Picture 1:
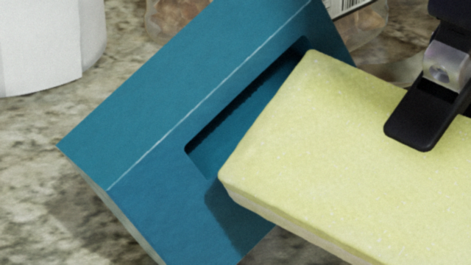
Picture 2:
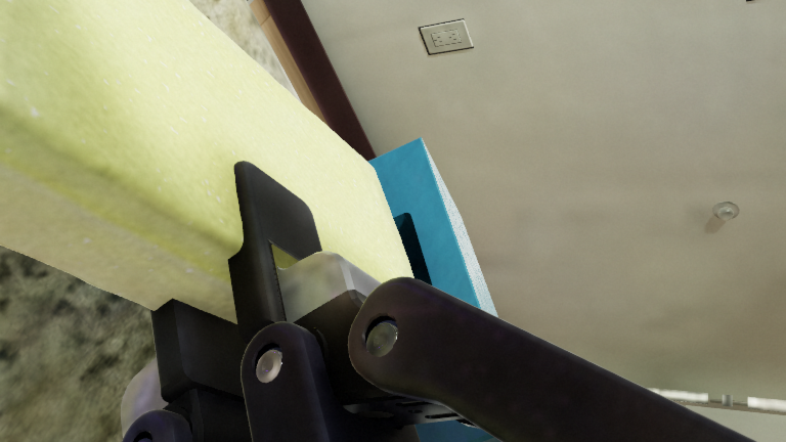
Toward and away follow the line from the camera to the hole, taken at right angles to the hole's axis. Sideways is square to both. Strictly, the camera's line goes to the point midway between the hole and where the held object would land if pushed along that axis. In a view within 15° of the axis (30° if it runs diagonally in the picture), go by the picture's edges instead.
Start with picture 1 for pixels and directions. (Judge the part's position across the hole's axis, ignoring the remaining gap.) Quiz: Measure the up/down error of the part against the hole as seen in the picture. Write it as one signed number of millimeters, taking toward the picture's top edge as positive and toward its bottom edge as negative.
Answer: -1.8 mm
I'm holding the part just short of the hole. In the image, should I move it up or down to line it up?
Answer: up
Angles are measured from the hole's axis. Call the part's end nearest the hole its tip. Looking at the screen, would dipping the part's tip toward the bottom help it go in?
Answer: No
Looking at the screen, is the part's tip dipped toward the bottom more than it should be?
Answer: Yes
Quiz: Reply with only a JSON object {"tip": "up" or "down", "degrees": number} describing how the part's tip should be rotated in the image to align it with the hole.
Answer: {"tip": "up", "degrees": 8}
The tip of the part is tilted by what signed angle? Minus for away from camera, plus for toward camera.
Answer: +13°
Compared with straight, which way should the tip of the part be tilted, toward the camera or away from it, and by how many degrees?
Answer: Away from the camera, 13°
